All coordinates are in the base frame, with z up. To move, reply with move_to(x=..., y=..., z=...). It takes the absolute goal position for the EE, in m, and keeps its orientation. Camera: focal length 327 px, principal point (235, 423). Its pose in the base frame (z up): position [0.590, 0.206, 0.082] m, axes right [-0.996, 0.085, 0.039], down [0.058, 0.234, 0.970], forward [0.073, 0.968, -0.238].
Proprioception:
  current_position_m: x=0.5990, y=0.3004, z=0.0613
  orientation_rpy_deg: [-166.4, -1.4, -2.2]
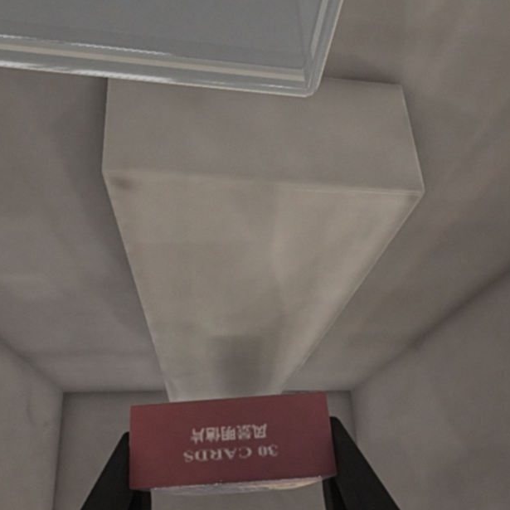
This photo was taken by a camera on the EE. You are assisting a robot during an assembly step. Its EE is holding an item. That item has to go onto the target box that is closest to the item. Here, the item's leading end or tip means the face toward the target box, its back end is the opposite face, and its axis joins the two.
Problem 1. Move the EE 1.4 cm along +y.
move_to(x=0.5990, y=0.3144, z=0.0613)
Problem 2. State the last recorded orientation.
[-166.4, -1.4, -2.2]
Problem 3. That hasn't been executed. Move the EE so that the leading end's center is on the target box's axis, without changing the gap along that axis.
move_to(x=0.5977, y=0.2907, z=0.0613)
